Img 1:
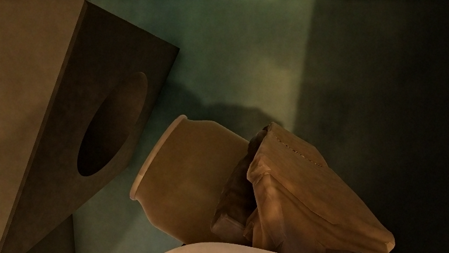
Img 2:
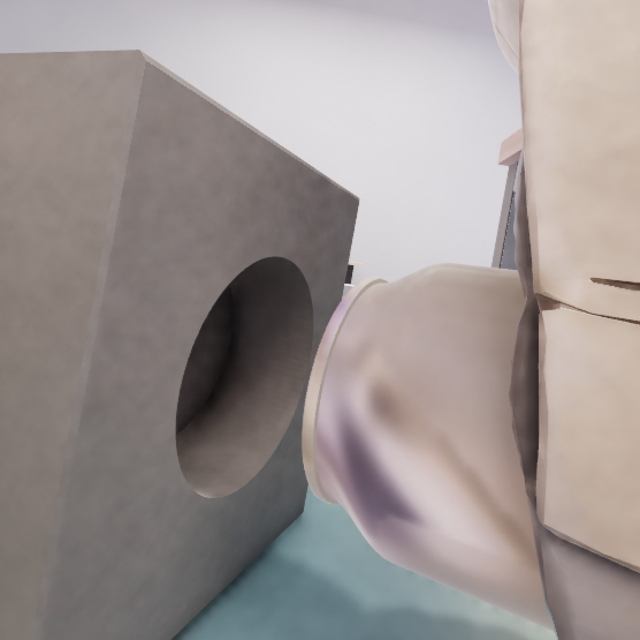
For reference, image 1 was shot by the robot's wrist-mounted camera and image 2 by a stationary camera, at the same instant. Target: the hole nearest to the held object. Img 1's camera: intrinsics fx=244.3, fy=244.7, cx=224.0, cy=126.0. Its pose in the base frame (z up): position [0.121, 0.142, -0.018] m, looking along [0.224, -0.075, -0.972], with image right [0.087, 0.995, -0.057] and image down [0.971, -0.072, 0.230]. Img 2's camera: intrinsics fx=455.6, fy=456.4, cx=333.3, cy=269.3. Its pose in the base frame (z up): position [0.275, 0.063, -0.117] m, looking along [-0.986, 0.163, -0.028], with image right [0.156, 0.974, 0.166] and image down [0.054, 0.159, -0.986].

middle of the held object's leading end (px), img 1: (158, 154)
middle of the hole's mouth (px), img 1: (117, 123)
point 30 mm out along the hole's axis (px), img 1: (164, 146)
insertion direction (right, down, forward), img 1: [-0.89, -0.45, -0.05]
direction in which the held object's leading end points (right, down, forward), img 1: [-0.86, -0.51, -0.03]
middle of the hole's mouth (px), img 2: (260, 373)
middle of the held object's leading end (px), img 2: (355, 384)
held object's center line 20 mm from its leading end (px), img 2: (434, 404)
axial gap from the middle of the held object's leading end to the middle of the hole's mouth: 29.5 mm
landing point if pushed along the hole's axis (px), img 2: (256, 356)
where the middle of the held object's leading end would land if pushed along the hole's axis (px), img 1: (111, 131)
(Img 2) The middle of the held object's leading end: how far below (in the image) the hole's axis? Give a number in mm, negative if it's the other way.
-4.0
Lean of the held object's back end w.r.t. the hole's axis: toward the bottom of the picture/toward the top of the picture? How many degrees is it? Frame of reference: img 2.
1° up
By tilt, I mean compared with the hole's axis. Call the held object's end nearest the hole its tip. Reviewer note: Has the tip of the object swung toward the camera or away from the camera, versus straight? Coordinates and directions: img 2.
The tip has swung 4° away from the camera.
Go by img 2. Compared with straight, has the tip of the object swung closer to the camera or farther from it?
farther
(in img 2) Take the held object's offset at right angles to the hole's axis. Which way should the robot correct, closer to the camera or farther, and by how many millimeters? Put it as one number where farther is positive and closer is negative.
+5.0 mm
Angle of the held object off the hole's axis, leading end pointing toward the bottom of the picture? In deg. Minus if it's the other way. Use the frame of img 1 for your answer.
-4
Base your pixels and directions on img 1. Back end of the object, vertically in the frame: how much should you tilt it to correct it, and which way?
4°, up
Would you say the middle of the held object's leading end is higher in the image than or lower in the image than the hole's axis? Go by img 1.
lower
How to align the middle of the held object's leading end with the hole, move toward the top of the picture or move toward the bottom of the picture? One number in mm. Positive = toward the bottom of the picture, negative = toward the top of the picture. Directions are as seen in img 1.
-5.5
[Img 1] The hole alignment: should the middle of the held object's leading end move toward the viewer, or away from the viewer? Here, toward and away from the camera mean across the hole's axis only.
away
